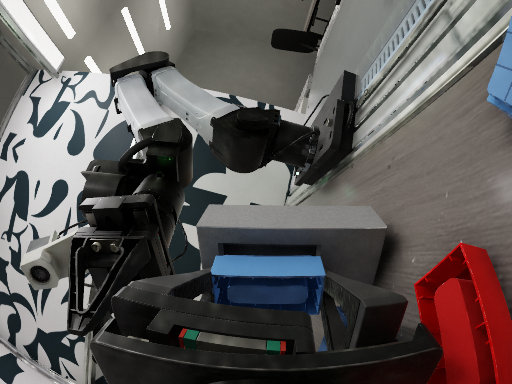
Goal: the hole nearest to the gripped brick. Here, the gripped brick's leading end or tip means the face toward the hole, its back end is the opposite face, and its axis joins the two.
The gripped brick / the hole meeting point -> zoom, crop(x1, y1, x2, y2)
crop(200, 170, 390, 360)
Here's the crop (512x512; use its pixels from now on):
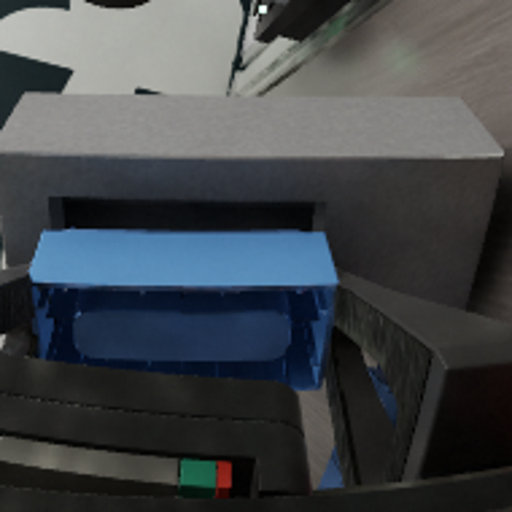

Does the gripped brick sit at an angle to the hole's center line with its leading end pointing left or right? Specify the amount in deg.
1.0° left

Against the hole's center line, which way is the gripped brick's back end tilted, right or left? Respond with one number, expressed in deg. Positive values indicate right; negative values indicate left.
+1.0

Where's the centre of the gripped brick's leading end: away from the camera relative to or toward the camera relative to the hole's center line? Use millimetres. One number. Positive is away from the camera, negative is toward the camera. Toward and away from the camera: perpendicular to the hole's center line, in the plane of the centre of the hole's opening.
+2

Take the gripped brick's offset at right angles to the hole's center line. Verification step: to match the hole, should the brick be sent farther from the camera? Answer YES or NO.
NO

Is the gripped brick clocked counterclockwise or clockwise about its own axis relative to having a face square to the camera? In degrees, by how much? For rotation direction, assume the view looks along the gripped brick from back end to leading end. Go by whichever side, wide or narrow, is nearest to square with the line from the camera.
1.0° counterclockwise

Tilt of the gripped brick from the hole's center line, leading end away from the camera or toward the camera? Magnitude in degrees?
0.7° away

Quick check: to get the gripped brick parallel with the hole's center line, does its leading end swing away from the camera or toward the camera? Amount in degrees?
0.7° toward

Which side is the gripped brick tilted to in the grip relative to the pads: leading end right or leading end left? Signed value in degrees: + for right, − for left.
0.0

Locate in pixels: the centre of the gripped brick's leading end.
[183, 274]

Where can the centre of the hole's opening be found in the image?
[186, 258]

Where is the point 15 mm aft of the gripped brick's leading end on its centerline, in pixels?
[182, 314]

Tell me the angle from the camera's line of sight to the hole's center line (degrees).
36.8

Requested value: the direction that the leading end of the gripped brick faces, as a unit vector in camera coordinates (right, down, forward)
[0.06, -0.33, 0.94]

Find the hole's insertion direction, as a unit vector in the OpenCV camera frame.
[0.07, -0.35, 0.94]

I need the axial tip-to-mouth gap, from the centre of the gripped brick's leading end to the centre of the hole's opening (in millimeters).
4

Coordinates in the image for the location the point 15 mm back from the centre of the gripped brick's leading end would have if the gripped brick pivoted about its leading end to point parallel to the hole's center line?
[181, 315]

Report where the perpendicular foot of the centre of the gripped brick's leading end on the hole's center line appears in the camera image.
[185, 267]

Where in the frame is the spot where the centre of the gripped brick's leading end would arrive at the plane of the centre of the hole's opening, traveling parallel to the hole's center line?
[184, 265]

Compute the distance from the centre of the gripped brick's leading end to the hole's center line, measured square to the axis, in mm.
2
